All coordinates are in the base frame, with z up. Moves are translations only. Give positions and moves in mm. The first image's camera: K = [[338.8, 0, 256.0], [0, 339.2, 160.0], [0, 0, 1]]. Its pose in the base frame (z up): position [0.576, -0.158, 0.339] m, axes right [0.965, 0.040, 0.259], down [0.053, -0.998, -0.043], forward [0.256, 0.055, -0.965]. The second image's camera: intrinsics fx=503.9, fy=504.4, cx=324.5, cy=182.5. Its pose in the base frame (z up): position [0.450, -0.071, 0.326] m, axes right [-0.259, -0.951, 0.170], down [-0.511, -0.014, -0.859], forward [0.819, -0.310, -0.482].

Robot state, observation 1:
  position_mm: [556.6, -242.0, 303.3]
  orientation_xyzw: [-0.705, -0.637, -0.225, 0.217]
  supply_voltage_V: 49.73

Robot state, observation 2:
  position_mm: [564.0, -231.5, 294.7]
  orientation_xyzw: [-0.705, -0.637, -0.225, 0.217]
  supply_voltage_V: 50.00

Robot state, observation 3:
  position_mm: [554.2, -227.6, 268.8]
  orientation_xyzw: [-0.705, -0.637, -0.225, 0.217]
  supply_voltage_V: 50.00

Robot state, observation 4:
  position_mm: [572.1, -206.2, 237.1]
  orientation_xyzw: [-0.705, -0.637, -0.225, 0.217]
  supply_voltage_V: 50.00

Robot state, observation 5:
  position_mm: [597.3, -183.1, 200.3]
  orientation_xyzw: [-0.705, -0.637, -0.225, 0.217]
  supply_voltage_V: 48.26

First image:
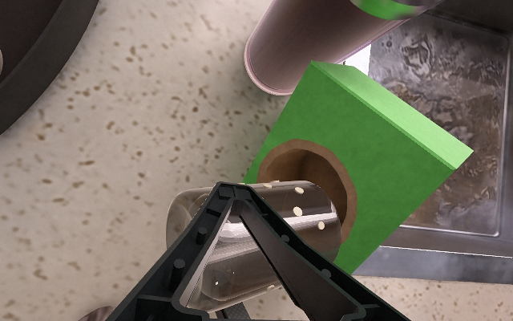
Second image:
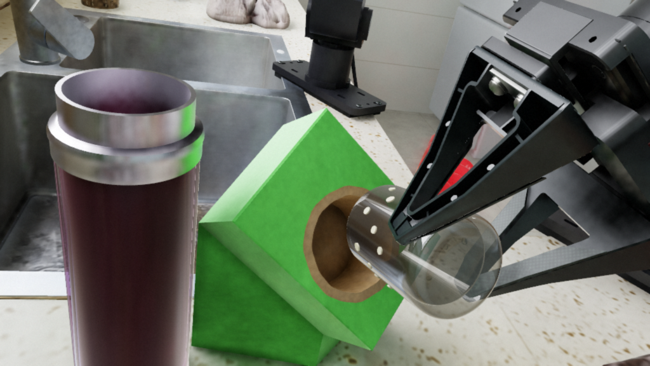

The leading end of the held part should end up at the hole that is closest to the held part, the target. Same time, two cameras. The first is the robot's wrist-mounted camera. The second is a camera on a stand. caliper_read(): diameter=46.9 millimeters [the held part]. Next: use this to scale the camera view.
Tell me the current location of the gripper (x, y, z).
[597.3, -183.1, 200.3]
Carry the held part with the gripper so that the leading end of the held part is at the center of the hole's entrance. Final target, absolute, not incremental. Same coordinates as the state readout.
[598.2, -170.5, 188.1]
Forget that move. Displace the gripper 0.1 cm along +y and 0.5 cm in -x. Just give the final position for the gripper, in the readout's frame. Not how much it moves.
[592.3, -182.1, 200.3]
